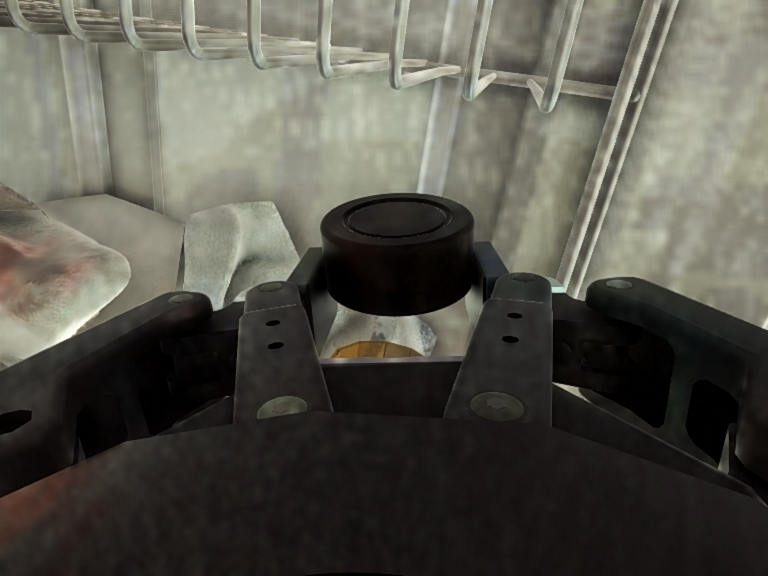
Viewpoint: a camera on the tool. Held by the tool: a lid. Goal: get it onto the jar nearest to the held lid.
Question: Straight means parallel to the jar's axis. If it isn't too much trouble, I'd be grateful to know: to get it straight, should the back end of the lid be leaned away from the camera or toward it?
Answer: Away

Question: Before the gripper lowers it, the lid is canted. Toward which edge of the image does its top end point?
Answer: Left

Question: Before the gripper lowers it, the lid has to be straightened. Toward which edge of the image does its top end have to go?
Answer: Right

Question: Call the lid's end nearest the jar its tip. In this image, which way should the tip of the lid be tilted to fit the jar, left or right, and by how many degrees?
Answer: Left, 10 degrees
